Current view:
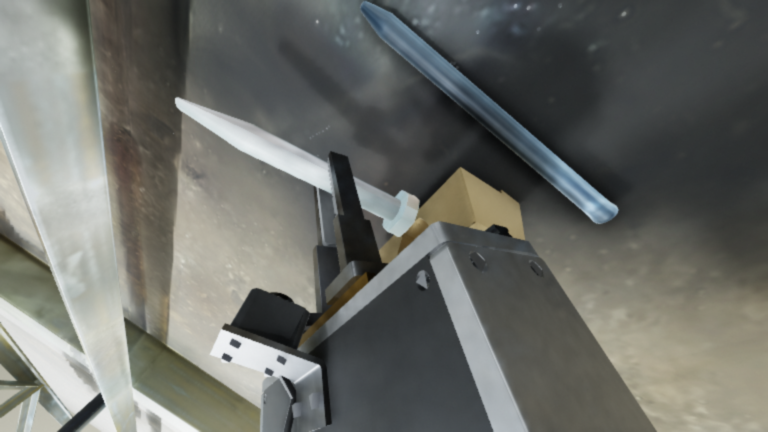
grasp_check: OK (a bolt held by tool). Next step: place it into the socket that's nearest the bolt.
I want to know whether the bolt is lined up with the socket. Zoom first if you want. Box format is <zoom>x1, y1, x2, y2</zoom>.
<zoom>220, 50, 470, 300</zoom>
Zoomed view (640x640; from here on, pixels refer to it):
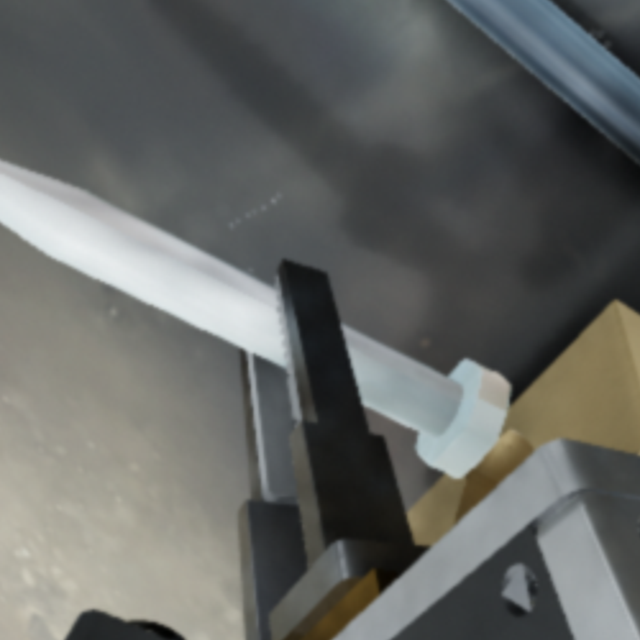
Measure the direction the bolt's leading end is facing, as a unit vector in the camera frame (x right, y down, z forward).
[0.85, 0.41, 0.33]
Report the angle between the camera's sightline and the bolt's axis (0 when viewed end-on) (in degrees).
66
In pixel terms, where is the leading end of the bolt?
x=480, y=427
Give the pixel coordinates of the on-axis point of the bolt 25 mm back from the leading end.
x=407, y=391
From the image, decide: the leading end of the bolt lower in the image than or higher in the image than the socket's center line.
higher
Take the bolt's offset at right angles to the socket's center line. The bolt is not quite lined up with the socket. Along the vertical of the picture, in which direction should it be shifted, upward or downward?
Downward
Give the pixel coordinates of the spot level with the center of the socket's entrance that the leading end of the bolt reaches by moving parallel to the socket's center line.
x=514, y=445
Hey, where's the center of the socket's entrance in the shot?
x=491, y=490
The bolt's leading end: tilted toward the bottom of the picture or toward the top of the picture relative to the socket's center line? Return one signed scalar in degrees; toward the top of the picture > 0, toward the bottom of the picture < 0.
1
